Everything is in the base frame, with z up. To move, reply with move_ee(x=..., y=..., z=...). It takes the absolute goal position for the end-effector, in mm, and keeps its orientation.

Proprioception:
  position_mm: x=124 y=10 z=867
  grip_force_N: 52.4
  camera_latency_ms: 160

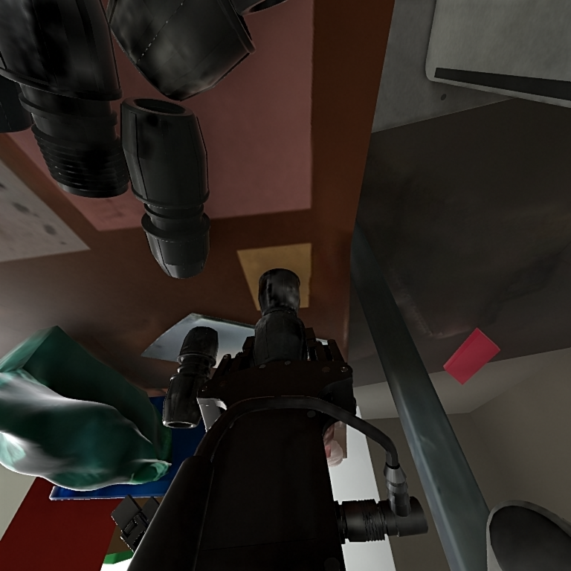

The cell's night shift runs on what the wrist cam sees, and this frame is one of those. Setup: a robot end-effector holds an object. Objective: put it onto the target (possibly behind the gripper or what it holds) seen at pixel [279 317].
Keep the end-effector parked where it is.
move_ee(x=124, y=10, z=867)
